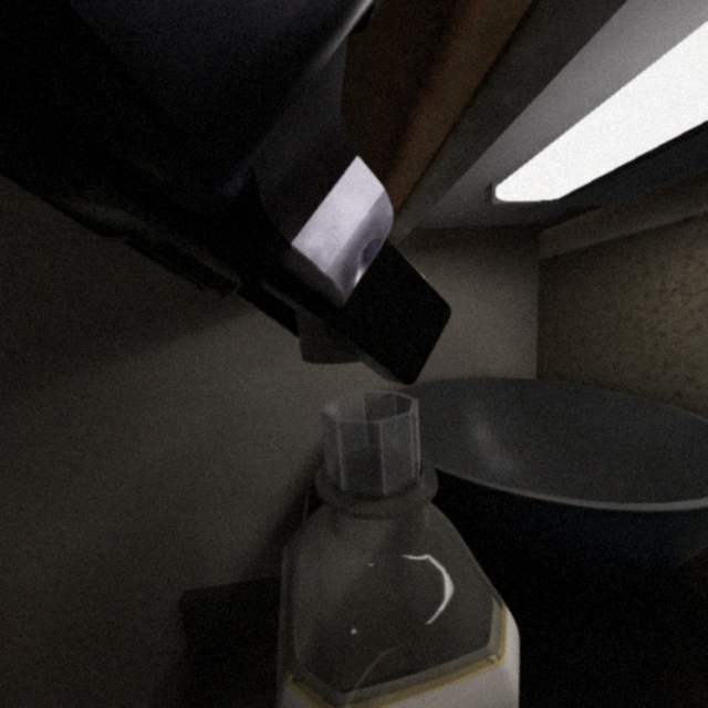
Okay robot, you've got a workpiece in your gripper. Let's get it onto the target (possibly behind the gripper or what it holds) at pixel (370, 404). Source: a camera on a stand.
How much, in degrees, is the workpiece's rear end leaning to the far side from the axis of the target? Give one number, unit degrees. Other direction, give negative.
-5

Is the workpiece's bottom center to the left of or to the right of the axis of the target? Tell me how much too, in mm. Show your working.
Bottom at [357, 348], target at [370, 404]
Gap along the axis ≈ 14.5 mm
Pushed straight on, it lands at [361, 398]
Its miss has a component of 8.6 px left
Scale that way ≈ 3.58 px/mm
Offset = 8.6 / 3.58 = 2.4 mm
Answer: 2.4 mm left

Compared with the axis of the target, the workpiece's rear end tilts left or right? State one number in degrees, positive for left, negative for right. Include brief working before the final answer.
Bottom at [357, 348]
10 mm back along its center line: [352, 313]
If it were straight, that would be at [355, 313]
The difference has a component of 2.8 px left
At about 3.61 px/mm, that's 2.8 / 3.61 = 0.8 mm
Its rear end leans asin(0.8 / 10) = 5° that way, so its bottom points right
Answer: 5

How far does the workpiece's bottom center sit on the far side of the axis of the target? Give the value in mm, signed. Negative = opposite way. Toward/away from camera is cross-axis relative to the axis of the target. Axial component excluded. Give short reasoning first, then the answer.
Bottom at [357, 348], target at [370, 404]
Gap along the axis ≈ 14.5 mm
Pushed straight on, it lands at [361, 398]
Its miss has a component of 6.5 px to the far side
Scale that way ≈ 1.12 px/mm
Offset = 6.5 / 1.12 = 5.8 mm
Answer: 5.8
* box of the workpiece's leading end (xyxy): [302, 336, 414, 365]
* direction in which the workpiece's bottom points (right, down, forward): [0.15, 0.96, 0.22]
